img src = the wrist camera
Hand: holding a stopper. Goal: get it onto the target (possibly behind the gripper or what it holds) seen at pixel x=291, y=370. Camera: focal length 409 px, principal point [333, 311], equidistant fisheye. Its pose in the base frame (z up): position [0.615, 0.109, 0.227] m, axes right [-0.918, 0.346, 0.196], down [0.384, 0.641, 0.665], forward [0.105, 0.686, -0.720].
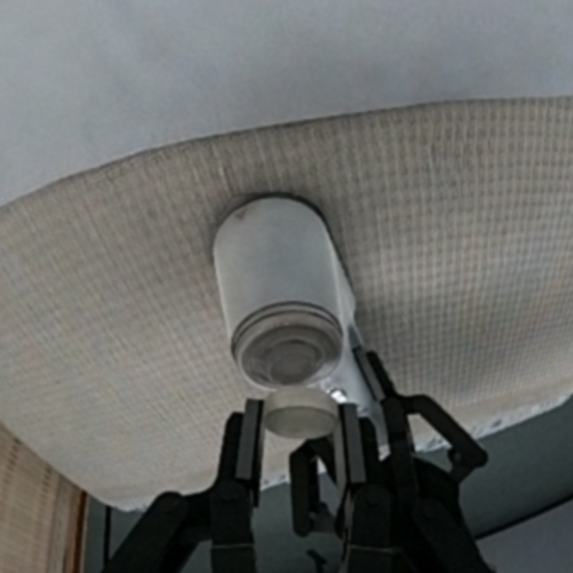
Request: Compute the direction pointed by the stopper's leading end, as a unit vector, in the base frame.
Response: [-0.18, -0.02, -0.98]
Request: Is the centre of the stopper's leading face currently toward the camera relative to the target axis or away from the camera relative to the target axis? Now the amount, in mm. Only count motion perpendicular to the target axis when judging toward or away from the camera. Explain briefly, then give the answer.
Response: Leading end at [300, 406], target at [291, 370]
Gap along the axis ≈ 28.5 mm
Pushed straight on, it lands at [291, 354]
Its miss has a component of 16.0 px toward the camera
Scale that way ≈ 1.41 px/mm
Offset = 16.0 / 1.41 = 11.3 mm
Answer: 11.3 mm toward
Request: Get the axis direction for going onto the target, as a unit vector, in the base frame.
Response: [0.00, 0.00, -1.00]
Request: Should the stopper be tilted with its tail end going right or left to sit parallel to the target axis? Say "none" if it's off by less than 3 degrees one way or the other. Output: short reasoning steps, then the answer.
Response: Leading end at [300, 406]
10 mm back along its center line: [300, 428]
If it were straight, that would be at [304, 426]
The difference has a component of 4.3 px left
At about 2.57 px/mm, that's 4.3 / 2.57 = 1.7 mm
Its tail end leans asin(1.7 / 10) = 10° that way, so its leading end points right
Answer: right
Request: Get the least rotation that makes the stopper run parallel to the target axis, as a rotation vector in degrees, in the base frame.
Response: [1, -11, 0]
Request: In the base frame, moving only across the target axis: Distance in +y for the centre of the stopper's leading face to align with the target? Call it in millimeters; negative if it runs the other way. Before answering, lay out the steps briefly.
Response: Move right ≈ -1.0 mm, along [-0.95, 0.32, 0.00]
Move away from the camera ≈ 11.3 mm, along [0.32, 0.95, 0.00]
y: -1.0 × 0.32 + 11.3 × 0.95 = 10.4 mm
Answer: +10.4
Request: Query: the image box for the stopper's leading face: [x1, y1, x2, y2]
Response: [263, 386, 338, 422]
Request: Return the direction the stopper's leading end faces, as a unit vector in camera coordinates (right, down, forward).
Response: [-0.03, -0.74, 0.67]
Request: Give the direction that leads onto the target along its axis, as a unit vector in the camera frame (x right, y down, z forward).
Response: [-0.20, -0.67, 0.72]
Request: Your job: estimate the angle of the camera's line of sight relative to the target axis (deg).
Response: 51
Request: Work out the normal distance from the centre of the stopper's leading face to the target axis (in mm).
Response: 11.4
